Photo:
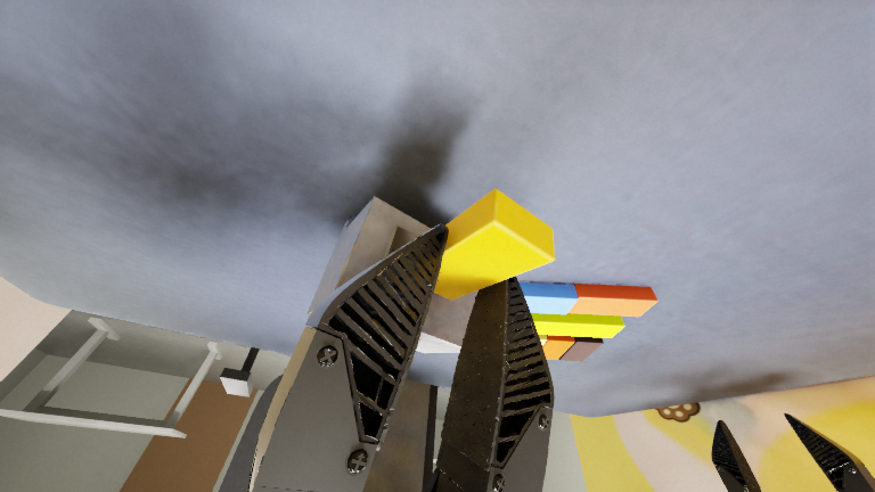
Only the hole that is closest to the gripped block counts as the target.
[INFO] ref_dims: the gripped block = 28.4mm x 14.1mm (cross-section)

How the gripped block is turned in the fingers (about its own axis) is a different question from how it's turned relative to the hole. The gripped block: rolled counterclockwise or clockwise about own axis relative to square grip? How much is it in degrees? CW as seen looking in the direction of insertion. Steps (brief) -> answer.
Across its leading end, its midline runs from [404, 265] to [453, 287]
Square in the fingers, that would run from [404, 264] to [453, 288]
So it's rolled about 1° counterclockwise
=> 1° counterclockwise
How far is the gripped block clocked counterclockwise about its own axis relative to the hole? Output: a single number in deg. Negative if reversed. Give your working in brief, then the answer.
Across its leading end, its midline runs from [404, 265] to [453, 287]
Matched to the hole, that would run from [404, 265] to [453, 287]
So it's rolled about 0°
=> 0
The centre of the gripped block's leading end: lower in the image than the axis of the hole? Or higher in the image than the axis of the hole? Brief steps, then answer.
Leading end at [430, 276], hole at [419, 254]
Gap along the axis ≈ 12.5 mm
Pushed straight in, it lands at [416, 282]
Its miss has a component of 23.6 px toward the bottom of the picture
Scale that way ≈ 1.91 px/mm
Offset = 23.6 / 1.91 = 12.4 mm
=> lower
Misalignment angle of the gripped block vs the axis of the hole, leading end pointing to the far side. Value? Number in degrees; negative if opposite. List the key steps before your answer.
Leading end at [430, 276]
50 mm back along its center line: [509, 234]
If it were straight, that would be at [511, 244]
The difference has a component of 2.5 px to the far side
At about 1.77 px/mm, that's 2.5 / 1.77 = 1.4 mm
Its rear end leans asin(1.4 / 50) = 2° that way, so its leading end points to the near side
=> -2
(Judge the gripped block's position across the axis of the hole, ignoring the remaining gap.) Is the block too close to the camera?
Yes.
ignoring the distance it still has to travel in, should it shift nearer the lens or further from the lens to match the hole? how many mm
further from the lens, 9.0 mm
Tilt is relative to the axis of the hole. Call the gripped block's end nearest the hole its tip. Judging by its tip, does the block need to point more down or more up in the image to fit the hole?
up
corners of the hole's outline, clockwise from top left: [397, 225], [447, 252], [440, 282], [387, 257]
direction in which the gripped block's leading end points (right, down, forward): [-0.56, 0.38, 0.74]
